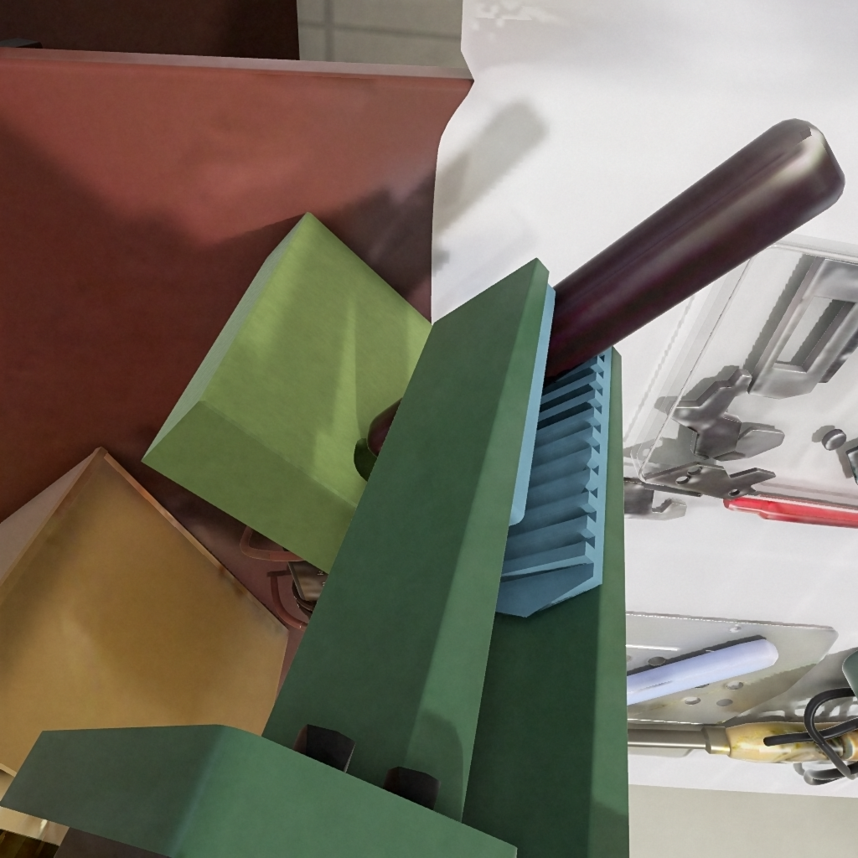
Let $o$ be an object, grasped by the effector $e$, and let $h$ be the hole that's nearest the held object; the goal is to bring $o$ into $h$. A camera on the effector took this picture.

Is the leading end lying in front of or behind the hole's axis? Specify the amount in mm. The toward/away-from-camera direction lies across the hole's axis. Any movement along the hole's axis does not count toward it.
3.6 mm behind
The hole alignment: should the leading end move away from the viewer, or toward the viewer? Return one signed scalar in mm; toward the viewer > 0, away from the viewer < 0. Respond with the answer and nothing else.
3.6
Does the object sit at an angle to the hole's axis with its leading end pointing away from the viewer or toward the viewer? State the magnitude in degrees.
1° away
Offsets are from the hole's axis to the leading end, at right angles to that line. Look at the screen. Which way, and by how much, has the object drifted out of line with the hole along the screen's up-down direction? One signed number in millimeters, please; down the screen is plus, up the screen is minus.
-2.5 mm
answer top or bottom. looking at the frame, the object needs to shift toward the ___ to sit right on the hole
bottom
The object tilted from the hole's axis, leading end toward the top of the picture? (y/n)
Yes
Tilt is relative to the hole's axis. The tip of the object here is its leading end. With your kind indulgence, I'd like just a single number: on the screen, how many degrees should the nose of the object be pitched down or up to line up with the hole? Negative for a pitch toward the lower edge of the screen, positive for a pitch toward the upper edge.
-2°
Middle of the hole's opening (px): (380, 469)
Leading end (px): (383, 452)
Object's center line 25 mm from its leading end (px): (475, 388)
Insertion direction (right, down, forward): [-0.71, 0.53, 0.46]
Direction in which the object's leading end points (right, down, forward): [-0.73, 0.49, 0.48]
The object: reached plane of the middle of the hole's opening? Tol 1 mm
Yes
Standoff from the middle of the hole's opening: 0.6 mm
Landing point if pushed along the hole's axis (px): (381, 453)
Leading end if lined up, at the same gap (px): (383, 467)
